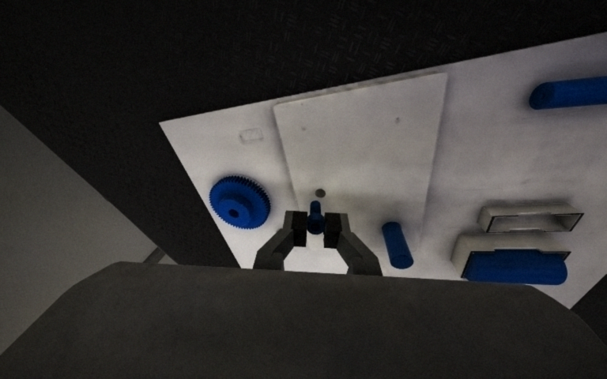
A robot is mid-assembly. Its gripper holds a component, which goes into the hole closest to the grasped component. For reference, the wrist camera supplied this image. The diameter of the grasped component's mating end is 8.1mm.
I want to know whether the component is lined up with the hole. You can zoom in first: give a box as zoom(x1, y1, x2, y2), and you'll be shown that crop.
zoom(260, 150, 360, 250)
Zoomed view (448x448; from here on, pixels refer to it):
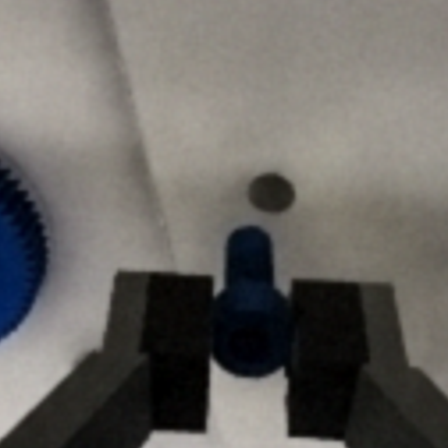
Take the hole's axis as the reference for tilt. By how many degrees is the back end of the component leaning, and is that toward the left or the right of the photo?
6.2°, toward the right.
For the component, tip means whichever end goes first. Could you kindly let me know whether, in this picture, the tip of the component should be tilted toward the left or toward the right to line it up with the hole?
The tip should be tilted toward the right.
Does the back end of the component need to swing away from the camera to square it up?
Yes
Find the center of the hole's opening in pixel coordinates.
(270, 194)
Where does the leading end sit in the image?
(248, 245)
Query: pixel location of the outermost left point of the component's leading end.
(225, 242)
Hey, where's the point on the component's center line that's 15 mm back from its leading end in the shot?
(249, 294)
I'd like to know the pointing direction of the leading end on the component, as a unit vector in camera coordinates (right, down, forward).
[0.04, -0.45, 0.89]
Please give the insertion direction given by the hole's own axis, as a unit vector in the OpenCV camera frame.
[0.16, -0.54, 0.83]
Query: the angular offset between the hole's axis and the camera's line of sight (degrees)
34.1
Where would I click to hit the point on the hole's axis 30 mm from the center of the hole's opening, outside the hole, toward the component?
(254, 296)
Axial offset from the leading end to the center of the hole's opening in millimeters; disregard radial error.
16.4 mm
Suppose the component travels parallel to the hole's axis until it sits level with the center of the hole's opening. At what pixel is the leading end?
(258, 194)
